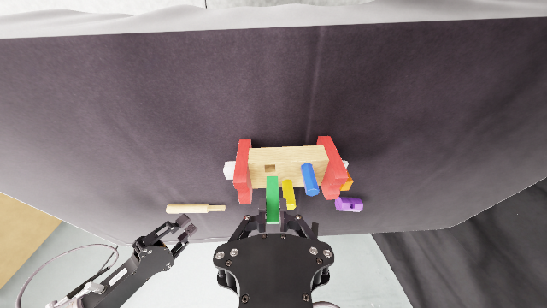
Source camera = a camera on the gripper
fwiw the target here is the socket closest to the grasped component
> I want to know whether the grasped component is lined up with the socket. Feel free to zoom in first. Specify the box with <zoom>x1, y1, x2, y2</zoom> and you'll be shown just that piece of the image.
<zoom>210, 120, 310, 220</zoom>
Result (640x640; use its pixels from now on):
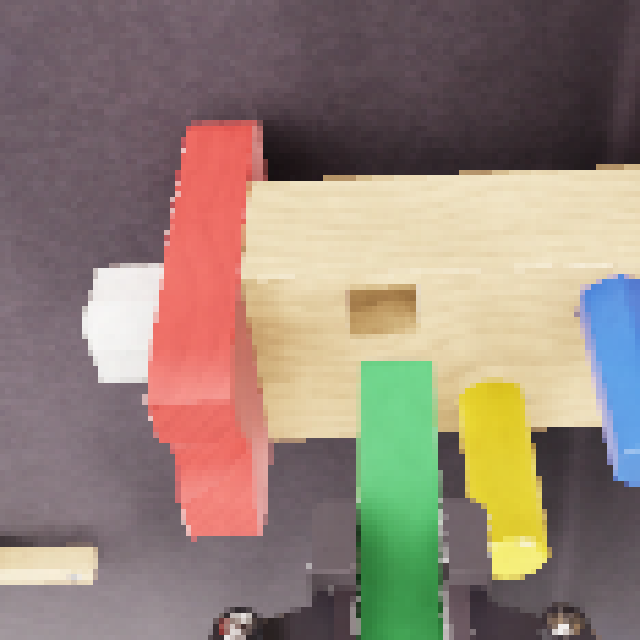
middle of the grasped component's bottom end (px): (396, 372)
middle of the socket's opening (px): (382, 312)
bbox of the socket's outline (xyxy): [344, 286, 419, 336]
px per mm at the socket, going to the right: 4.7
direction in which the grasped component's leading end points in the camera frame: [-0.02, -0.86, 0.51]
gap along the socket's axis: 0.0159 m
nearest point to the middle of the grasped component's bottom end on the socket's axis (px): (385, 371)
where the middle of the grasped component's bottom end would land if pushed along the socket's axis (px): (394, 312)
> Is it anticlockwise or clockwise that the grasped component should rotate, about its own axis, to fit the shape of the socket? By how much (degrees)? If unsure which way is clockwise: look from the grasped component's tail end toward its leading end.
Unclear from this view: somewhere between 20 degrees clockwise and 8 degrees anticlockwise. I'd look again from closer, or from another side.
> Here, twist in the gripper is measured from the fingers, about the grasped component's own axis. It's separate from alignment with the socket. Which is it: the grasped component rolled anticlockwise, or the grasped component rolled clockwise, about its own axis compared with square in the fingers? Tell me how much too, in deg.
Hard to tell from this view: somewhere between 15 degrees clockwise and 13 degrees anticlockwise. I'd look again from closer, or from another side.
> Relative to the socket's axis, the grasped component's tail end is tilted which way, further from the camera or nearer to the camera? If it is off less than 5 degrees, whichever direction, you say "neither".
further
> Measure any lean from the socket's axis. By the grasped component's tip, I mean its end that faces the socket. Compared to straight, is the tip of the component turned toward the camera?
Yes
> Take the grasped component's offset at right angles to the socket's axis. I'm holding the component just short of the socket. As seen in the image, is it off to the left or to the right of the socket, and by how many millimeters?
To the right, 2.4 mm
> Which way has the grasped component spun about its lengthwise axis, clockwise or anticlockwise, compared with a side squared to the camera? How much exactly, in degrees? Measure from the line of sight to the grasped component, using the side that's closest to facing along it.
Hard to tell from this view: somewhere between 8 degrees clockwise and 20 degrees anticlockwise. A closer look or another angle would help.
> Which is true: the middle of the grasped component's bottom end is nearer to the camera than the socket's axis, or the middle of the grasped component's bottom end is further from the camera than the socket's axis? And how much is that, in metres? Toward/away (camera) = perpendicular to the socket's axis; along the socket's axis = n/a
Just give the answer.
further, 0.0003 m
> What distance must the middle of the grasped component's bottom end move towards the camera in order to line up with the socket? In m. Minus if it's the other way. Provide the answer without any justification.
0.0003
